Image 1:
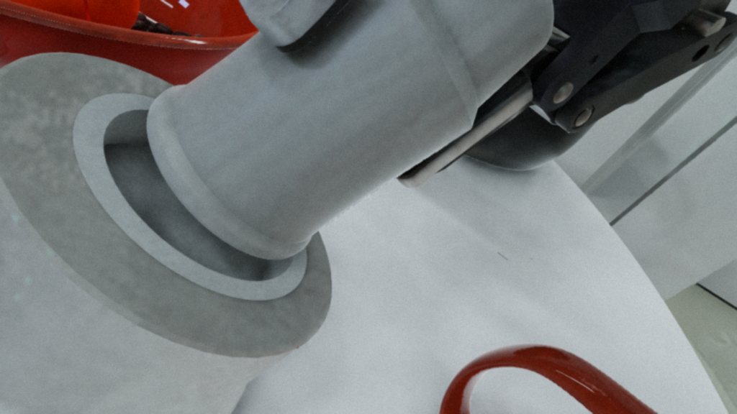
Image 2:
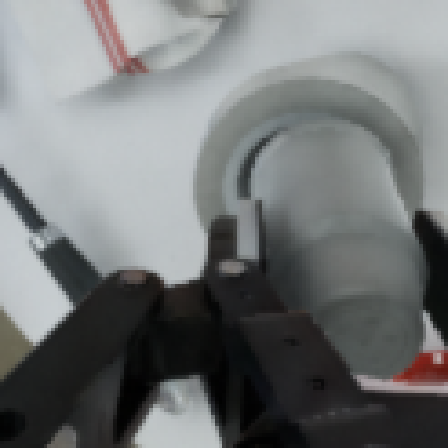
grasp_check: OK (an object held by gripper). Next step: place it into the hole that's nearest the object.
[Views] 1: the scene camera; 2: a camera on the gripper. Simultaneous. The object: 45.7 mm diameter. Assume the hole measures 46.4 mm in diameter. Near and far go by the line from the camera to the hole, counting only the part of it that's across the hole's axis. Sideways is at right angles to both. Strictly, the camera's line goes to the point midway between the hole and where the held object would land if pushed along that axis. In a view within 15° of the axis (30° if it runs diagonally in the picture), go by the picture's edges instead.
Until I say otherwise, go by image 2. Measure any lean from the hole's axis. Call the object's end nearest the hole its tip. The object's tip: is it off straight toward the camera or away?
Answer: Toward, by 6°.

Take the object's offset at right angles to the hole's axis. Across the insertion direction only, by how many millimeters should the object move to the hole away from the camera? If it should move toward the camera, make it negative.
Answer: +3.5 mm

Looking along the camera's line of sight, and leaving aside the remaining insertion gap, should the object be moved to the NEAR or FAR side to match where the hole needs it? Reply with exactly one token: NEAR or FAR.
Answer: FAR

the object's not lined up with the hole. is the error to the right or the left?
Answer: to the right

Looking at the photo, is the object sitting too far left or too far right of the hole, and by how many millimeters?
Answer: Too far right, 5.3 mm

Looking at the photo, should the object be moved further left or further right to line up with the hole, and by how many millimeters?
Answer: Further left, 5.3 mm
